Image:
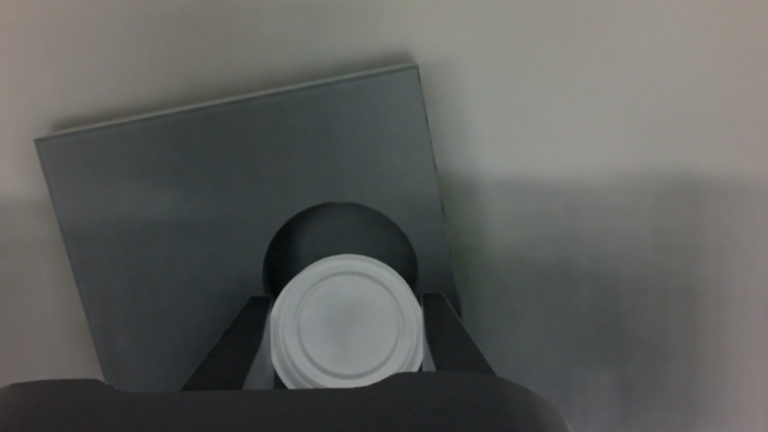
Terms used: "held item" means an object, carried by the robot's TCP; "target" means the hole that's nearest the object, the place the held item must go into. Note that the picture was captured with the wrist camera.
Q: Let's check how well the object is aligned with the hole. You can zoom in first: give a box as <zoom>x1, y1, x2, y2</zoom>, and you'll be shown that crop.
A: <zoom>170, 102, 500, 432</zoom>
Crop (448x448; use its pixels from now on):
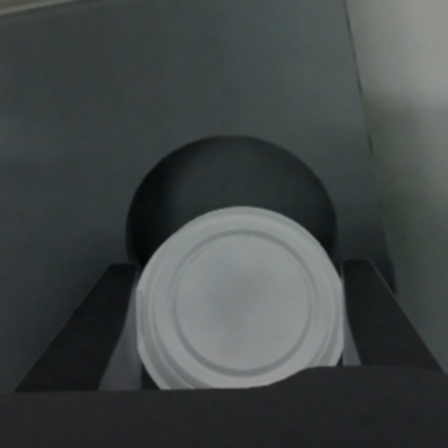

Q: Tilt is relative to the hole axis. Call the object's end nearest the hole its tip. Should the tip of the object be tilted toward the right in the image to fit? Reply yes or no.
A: no

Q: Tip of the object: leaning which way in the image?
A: Right

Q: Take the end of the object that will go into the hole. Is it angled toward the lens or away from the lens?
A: Away from the lens

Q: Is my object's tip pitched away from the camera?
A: Yes.

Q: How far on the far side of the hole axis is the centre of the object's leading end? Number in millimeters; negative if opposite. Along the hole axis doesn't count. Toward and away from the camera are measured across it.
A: 8.8

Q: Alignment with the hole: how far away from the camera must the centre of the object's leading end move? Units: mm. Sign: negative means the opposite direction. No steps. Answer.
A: -8.8

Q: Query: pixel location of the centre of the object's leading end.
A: (243, 302)

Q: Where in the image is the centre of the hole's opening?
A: (231, 238)

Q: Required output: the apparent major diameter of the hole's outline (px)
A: 213 px

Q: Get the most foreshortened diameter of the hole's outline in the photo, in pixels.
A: 201 px

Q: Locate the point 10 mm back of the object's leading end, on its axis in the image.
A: (240, 316)

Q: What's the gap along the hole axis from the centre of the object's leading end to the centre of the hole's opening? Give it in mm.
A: 3.7 mm

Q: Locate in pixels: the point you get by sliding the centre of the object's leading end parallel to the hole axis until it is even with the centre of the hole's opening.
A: (243, 294)
